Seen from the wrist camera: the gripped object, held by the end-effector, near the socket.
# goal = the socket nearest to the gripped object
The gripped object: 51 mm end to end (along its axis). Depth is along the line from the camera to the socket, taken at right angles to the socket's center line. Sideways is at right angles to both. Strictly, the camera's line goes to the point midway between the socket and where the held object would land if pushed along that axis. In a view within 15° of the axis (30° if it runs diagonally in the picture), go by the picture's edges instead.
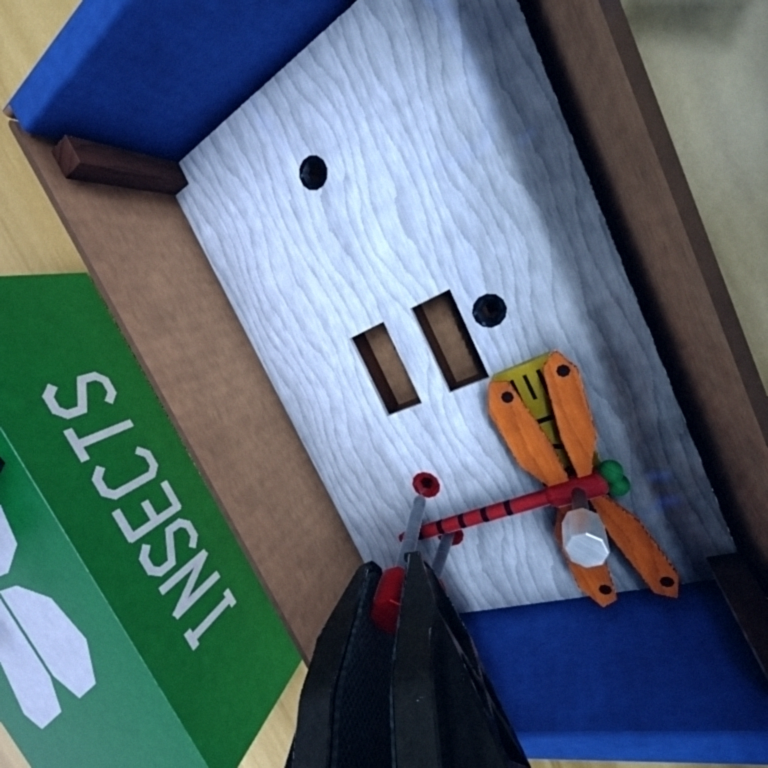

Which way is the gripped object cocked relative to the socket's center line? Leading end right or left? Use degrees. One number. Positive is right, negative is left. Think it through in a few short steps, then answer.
Leading end at [421, 496]
50 mm back along its center line: [391, 614]
If it were straight, that would be at [361, 613]
The difference has a component of 27.5 px right
At about 4.73 px/mm, that's 27.5 / 4.73 = 5.8 mm
Its tail end leans asin(5.8 / 50) = 7° that way, so its leading end points left
Answer: -7

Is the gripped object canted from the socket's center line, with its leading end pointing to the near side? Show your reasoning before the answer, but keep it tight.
Leading end at [421, 496]
50 mm back along its center line: [391, 614]
If it were straight, that would be at [361, 613]
The difference has a component of 13.2 px to the near side
At about 3.32 px/mm, that's 13.2 / 3.32 = 4.0 mm
Its tail end leans asin(4.0 / 50) = 5° that way, so its leading end points to the far side
Answer: No
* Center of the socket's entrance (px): [426, 484]
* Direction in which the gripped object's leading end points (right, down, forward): [0.21, -0.26, 0.94]
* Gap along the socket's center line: 11.9 mm
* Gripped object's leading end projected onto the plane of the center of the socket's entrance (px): [429, 479]
